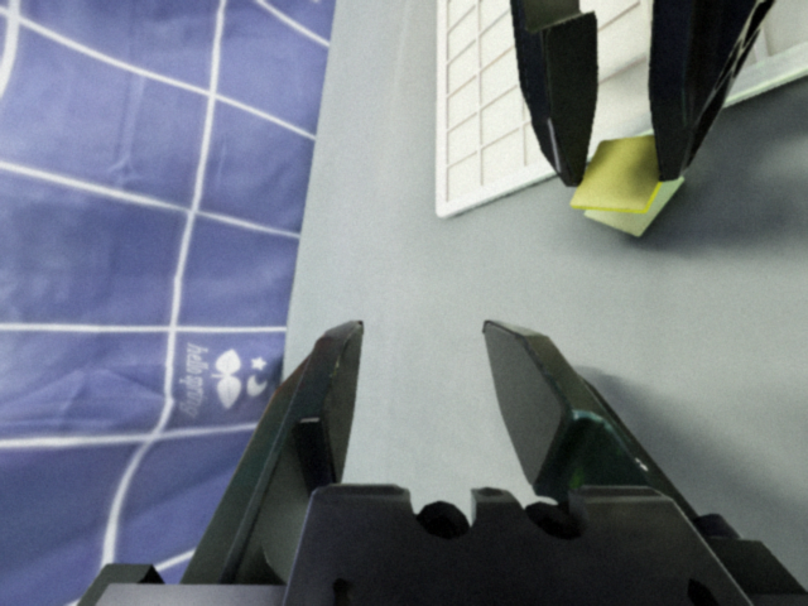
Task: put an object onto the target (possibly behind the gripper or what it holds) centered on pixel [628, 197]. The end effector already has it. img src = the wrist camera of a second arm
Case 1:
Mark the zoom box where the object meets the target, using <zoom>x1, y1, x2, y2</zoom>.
<zoom>540, 130, 760, 350</zoom>
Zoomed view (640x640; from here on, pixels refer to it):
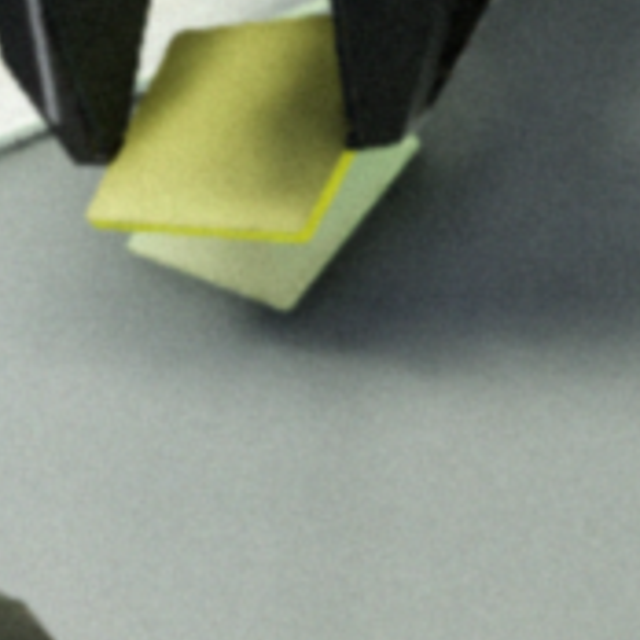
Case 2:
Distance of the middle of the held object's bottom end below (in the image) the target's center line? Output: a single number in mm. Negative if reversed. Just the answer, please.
5.5
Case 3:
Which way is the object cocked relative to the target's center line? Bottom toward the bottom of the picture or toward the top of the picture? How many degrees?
8° down
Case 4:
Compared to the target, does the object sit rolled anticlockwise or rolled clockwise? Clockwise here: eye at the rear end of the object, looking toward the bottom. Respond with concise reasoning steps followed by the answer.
Across its bottom, its midline runs from (190,235) to (293,31)
Matched to the target, that would run from (169,231) to (318,31)
So it's rolled about 12° anticlockwise
Answer: Anticlockwise
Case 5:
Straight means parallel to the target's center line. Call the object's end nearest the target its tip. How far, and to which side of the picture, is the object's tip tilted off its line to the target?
5° to the right
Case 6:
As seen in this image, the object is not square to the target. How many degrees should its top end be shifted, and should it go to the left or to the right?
5 degrees, to the right
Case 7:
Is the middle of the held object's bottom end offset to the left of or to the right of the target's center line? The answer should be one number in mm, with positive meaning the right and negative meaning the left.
4.2
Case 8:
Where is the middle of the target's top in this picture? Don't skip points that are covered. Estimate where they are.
(256,196)
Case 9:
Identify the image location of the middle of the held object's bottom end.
(241,135)
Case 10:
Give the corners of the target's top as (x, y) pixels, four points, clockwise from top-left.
(230,92), (420,134), (284,307), (123,247)
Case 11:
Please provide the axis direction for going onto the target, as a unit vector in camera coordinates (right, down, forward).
[0.75, 0.11, 0.65]
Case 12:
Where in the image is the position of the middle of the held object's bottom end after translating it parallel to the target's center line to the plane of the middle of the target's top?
(295,219)
